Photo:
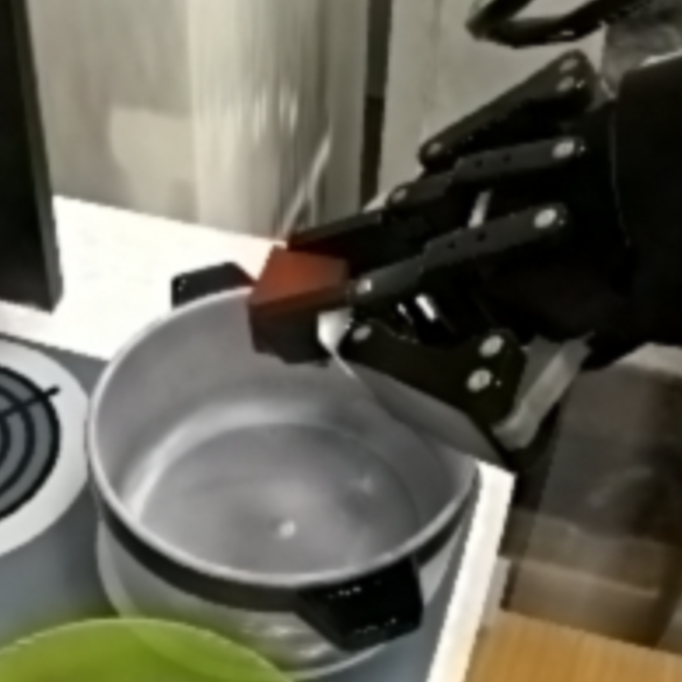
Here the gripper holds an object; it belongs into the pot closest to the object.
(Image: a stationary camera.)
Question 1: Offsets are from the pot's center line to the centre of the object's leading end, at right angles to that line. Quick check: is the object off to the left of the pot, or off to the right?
It's off to the right.

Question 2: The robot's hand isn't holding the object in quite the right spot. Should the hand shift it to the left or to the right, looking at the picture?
It should shift it to the left.

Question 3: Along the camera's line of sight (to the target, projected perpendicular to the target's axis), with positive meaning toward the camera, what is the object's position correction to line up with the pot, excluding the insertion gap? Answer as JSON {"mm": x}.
{"mm": 23}

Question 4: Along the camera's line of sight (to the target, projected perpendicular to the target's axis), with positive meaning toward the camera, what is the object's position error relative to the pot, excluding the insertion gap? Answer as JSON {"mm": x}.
{"mm": -23}

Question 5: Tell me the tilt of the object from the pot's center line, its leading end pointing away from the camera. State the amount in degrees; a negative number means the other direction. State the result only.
+8

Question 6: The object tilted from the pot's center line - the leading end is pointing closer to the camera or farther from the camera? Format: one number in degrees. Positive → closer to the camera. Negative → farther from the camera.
-8

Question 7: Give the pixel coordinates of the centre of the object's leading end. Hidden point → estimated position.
(303, 331)

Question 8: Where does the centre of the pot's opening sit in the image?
(284, 416)

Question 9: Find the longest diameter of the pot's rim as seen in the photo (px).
379 px

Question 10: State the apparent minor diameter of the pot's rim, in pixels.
283 px

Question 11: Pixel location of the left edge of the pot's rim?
(95, 409)

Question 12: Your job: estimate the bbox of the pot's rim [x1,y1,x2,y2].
[95, 289, 472, 573]

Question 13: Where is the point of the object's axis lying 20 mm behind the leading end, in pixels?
(298, 290)

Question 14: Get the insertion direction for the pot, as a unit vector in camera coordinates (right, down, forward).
[0.08, 0.79, 0.61]

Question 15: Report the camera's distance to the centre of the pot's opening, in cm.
37.5 cm

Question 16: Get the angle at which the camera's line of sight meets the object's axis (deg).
38°

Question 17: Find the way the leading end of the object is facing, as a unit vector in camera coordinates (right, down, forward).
[0.19, 0.69, 0.70]

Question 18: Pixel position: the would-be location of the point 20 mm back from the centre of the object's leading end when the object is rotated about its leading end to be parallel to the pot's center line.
(304, 283)

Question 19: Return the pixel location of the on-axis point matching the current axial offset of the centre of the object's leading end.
(285, 382)

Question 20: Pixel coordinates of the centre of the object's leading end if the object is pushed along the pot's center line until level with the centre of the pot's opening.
(301, 365)
